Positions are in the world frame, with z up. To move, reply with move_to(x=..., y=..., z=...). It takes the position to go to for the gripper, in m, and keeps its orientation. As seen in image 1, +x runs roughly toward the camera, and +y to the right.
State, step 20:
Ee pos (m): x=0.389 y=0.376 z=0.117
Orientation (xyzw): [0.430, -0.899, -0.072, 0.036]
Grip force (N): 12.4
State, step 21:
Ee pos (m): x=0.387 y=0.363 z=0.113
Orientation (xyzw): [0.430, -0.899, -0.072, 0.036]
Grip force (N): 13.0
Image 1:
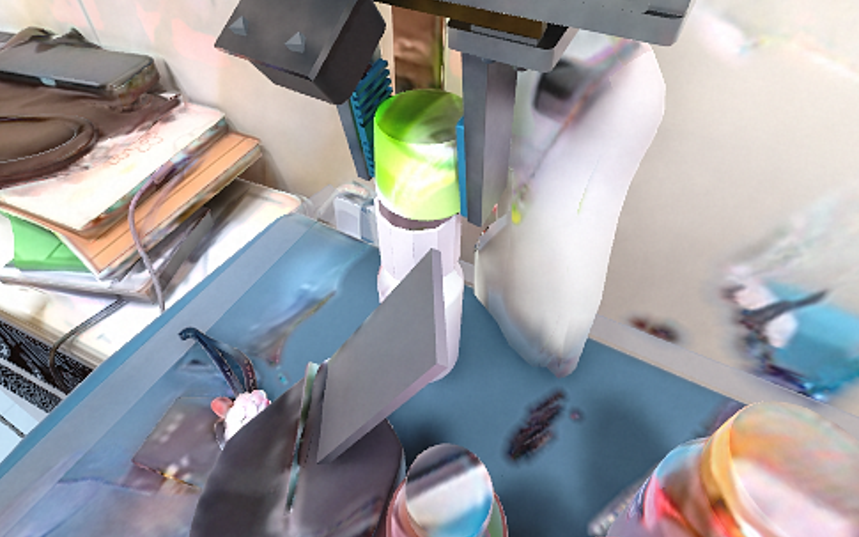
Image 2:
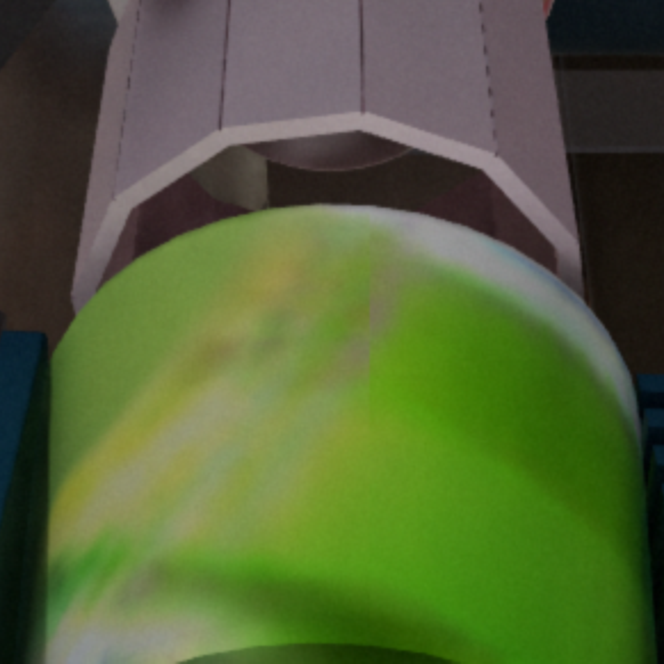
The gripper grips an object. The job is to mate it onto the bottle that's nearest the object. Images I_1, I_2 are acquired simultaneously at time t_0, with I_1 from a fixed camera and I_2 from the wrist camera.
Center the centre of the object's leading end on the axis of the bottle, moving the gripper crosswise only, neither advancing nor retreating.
move_to(x=0.393, y=0.359, z=0.113)

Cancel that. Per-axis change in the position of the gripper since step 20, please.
x=-0.002 y=-0.013 z=-0.004

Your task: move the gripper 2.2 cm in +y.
move_to(x=0.387, y=0.385, z=0.113)
